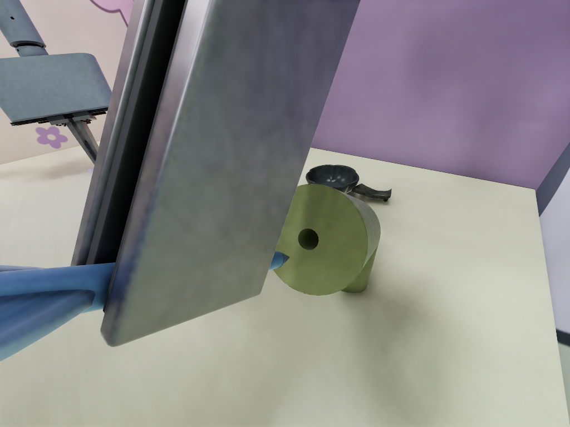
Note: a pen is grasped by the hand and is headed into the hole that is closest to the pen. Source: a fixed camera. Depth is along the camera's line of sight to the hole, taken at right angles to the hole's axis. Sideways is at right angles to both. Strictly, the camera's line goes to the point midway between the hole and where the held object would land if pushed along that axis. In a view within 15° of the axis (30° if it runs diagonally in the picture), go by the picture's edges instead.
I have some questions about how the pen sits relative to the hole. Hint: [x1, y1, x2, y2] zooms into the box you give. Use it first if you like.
[250, 200, 350, 300]
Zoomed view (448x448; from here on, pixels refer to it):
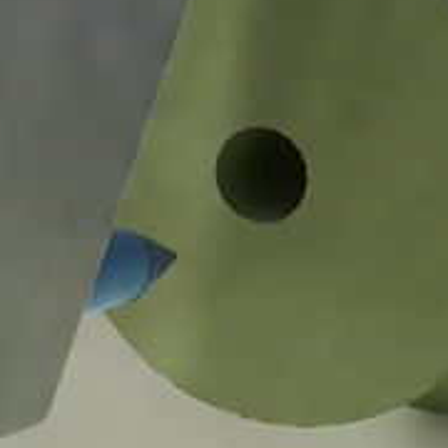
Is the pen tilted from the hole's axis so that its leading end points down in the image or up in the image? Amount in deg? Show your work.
Leading end at (175, 255)
10 mm back along its center line: (115, 266)
If it were straight, that would be at (115, 278)
The difference has a component of 12.1 px up in the image
At about 12.96 px/mm, that's 12.1 / 12.96 = 0.9 mm
Its rear end leans asin(0.9 / 10) = 5° that way, so its leading end points down in the image
Answer: Down, 5°
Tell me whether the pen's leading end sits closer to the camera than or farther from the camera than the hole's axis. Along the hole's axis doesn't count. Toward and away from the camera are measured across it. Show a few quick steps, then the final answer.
Leading end at (175, 255), hole at (260, 174)
Gap along the axis ≈ 6.8 mm
Pushed straight in, it lands at (208, 243)
Its miss has a component of 69.8 px farther from the camera
Scale that way ≈ 9.62 px/mm
Offset = 69.8 / 9.62 = 7.3 mm
Answer: Farther
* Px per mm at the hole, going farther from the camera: 10.0
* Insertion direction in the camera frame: [0.49, 0.01, 0.87]
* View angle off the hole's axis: 23°
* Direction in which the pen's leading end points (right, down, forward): [0.49, 0.11, 0.86]
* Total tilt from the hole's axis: 6°
